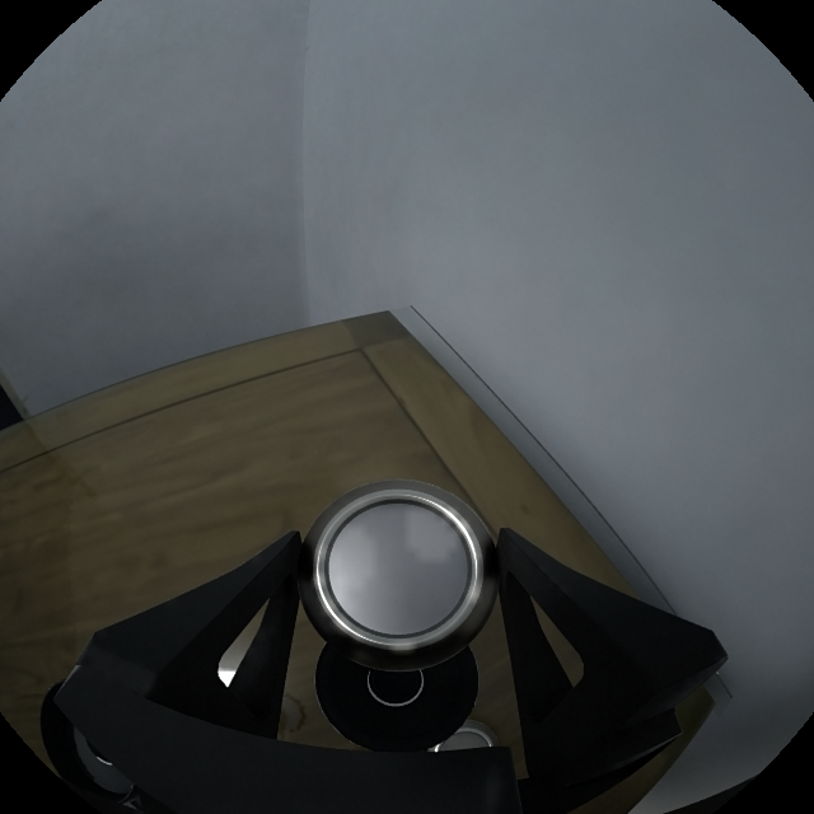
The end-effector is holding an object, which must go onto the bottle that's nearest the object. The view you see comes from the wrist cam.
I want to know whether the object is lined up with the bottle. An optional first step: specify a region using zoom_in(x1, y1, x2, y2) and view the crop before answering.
zoom_in(160, 354, 620, 814)
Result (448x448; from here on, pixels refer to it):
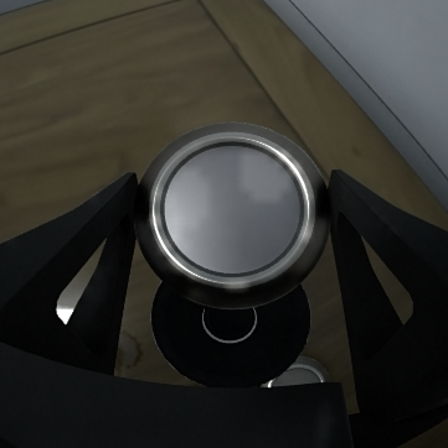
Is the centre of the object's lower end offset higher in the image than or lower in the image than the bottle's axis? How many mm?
Higher, 34.7 mm
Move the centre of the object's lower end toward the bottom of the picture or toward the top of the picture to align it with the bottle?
Down
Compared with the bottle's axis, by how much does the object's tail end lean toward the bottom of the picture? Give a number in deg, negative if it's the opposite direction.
6.4
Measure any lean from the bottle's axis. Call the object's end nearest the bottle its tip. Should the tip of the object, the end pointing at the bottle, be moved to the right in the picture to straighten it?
No
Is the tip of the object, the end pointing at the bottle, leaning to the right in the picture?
Yes
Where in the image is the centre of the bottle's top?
(232, 318)
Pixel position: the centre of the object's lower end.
(232, 214)
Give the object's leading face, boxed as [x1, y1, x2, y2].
[137, 128, 328, 309]
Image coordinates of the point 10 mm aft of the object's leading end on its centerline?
(232, 208)
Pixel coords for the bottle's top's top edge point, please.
(232, 244)
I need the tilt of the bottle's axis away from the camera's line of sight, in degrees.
3.6°
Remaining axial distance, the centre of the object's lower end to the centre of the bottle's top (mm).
Unclear from nearly end-on: about 22 to 37 mm. A side view would help.
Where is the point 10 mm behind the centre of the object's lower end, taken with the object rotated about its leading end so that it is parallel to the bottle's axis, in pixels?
(234, 205)
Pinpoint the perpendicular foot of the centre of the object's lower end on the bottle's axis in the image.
(237, 317)
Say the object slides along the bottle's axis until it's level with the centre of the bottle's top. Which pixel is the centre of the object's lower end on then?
(228, 233)
